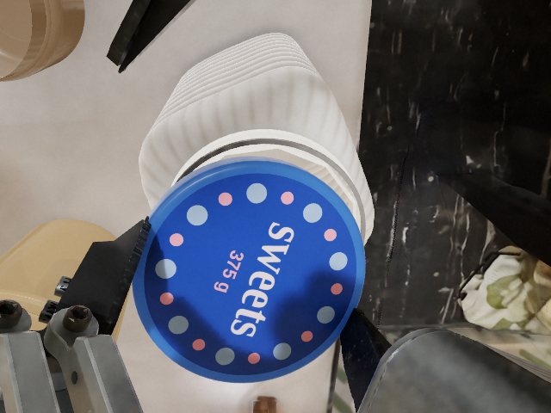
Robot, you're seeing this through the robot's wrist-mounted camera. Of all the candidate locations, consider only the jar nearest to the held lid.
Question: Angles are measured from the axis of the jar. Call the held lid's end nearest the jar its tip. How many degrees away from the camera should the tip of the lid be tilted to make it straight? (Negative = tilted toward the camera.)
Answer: -14°

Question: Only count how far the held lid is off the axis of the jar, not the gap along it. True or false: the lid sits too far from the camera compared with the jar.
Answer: True

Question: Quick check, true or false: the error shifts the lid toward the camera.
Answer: False

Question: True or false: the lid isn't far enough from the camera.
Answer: False

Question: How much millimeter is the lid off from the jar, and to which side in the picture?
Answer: 6.0 mm to the left

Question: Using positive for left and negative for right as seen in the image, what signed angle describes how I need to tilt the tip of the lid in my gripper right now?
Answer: -8°

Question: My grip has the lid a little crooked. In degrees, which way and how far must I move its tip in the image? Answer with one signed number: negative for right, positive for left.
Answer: -8°

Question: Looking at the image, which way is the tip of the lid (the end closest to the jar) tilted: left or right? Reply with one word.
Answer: left
